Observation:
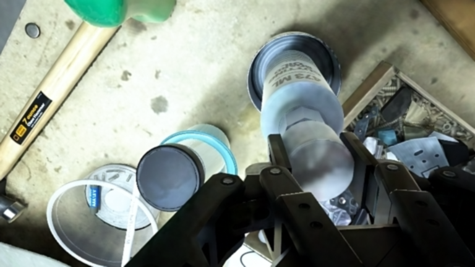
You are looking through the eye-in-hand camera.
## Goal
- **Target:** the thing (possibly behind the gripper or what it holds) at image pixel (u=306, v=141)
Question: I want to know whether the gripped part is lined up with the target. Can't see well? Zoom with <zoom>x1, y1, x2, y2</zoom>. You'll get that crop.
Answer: <zoom>260, 100, 370, 210</zoom>
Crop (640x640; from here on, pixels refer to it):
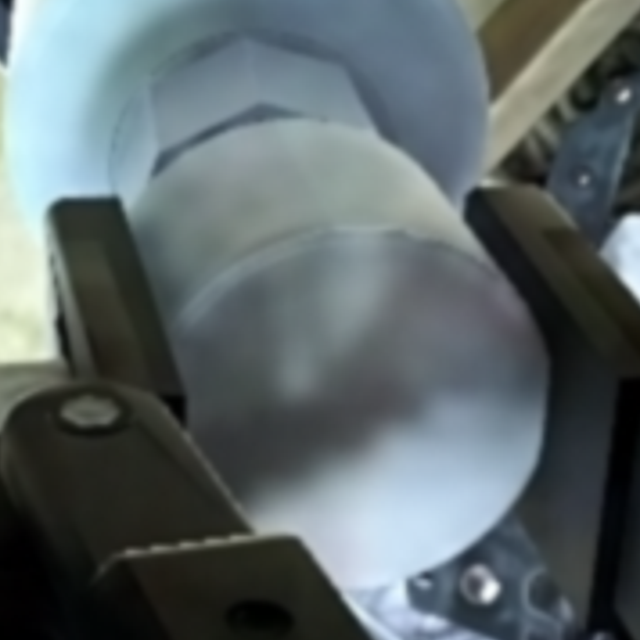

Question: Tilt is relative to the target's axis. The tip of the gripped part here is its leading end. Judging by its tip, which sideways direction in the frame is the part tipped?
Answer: Left

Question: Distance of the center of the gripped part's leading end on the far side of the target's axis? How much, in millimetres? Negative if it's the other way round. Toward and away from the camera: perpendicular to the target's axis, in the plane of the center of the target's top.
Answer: 2.0

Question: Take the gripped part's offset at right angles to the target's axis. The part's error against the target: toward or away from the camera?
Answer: Away
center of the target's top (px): [269, 240]
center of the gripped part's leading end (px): [281, 286]
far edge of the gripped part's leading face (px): [317, 437]
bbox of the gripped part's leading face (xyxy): [102, 117, 461, 444]
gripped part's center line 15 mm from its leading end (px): [318, 360]
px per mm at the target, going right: 11.0
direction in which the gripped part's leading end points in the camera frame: [0.00, -0.37, 0.93]
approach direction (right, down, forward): [0.10, -0.37, 0.92]
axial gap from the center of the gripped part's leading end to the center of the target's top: 6.0 mm
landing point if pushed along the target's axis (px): [275, 259]
